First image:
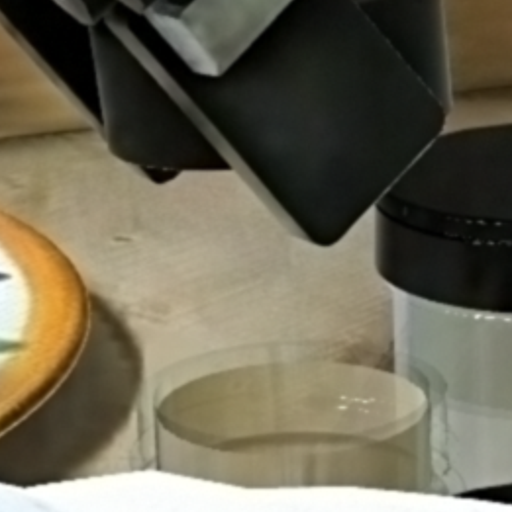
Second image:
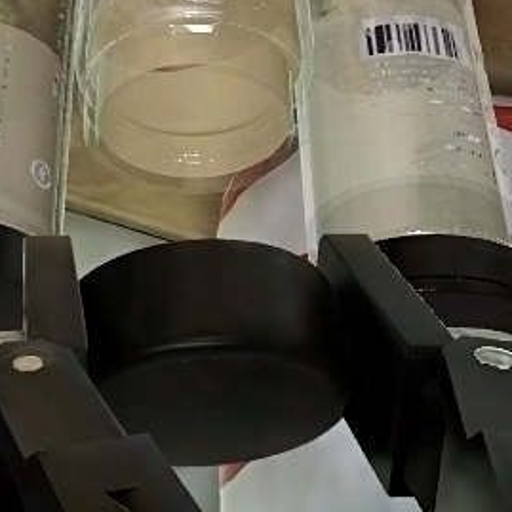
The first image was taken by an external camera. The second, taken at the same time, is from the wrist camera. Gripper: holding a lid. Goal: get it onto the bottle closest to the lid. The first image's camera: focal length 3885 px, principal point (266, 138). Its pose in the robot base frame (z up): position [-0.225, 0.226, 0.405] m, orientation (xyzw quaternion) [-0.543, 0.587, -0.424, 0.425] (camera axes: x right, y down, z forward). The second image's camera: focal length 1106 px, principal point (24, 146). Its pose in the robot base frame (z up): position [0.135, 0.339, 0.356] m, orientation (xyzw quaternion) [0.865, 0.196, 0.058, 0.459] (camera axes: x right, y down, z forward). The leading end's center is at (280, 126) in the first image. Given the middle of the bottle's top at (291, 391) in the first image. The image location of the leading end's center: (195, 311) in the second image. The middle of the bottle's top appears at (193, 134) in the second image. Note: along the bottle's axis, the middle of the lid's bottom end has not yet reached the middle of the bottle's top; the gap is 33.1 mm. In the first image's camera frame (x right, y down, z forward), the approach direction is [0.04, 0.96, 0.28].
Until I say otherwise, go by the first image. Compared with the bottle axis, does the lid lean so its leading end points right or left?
right
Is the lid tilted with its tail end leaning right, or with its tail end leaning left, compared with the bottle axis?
left
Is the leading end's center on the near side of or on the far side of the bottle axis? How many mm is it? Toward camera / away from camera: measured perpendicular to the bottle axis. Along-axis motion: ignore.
near side, 0.1 mm
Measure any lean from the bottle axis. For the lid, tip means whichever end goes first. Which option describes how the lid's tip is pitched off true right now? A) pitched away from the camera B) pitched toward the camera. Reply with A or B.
B
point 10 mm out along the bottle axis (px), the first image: (288, 312)
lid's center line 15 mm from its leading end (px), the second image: (205, 403)
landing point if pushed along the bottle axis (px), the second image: (193, 133)
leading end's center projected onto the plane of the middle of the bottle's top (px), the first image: (290, 391)
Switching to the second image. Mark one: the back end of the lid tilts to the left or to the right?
right
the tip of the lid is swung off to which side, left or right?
left
